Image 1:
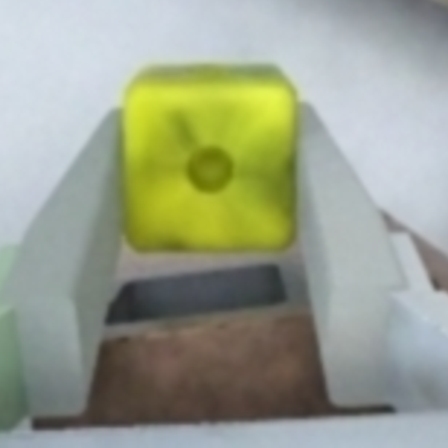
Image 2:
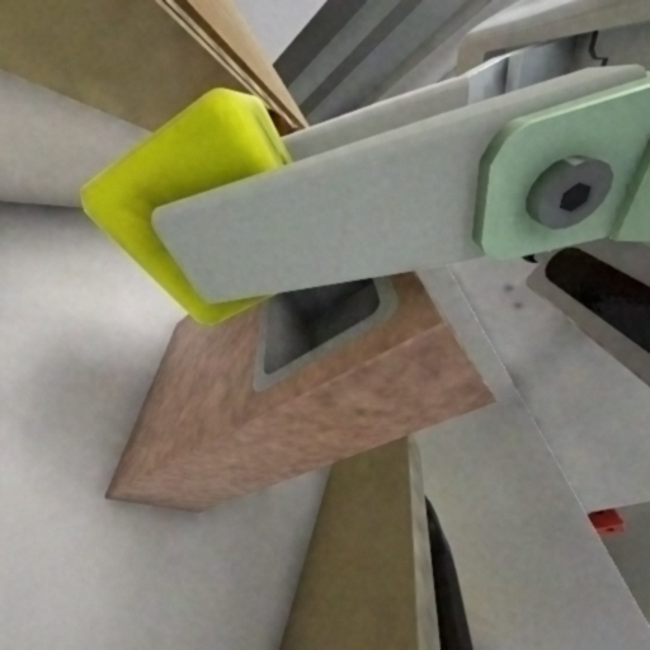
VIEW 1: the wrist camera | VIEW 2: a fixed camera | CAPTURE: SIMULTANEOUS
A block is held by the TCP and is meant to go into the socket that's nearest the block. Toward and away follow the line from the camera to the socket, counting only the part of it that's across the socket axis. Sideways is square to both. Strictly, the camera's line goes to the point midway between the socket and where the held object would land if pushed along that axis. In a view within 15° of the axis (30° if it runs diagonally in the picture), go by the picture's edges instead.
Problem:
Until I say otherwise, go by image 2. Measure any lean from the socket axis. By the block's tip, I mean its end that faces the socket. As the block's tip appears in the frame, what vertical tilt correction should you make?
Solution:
Tip tilted up
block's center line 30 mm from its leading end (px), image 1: [210, 93]
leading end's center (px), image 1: [209, 226]
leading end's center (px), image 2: [271, 271]
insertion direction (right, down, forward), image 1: [0.12, 0.99, -0.11]
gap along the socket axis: 12.5 mm
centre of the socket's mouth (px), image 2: [312, 298]
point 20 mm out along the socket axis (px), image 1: [187, 197]
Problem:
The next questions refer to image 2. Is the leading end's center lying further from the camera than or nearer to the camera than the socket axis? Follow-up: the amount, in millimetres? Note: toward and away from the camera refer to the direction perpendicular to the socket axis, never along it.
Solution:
further, 5.4 mm
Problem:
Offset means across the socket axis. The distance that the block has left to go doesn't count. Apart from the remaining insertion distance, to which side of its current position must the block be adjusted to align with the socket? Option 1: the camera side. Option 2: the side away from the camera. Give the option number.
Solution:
1
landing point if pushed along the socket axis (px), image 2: [301, 297]
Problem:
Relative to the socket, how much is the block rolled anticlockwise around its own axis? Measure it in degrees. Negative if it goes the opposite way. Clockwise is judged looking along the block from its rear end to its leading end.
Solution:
2
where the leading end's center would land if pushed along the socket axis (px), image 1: [216, 284]
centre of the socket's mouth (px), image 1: [197, 291]
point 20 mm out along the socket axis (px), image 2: [260, 251]
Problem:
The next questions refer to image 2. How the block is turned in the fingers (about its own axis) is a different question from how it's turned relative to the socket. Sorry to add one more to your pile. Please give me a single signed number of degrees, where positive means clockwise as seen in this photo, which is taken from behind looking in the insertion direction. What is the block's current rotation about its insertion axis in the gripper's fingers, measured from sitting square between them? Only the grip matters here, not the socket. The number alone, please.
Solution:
-2
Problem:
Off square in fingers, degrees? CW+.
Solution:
-2°
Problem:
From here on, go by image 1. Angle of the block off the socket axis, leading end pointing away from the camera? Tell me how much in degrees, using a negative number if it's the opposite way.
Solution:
11
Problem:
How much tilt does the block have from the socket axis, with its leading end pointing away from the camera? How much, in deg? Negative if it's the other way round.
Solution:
11
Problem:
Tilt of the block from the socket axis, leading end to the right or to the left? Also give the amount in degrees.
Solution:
left, 6 degrees
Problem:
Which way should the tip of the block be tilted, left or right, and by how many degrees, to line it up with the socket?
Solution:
Right, 6 degrees
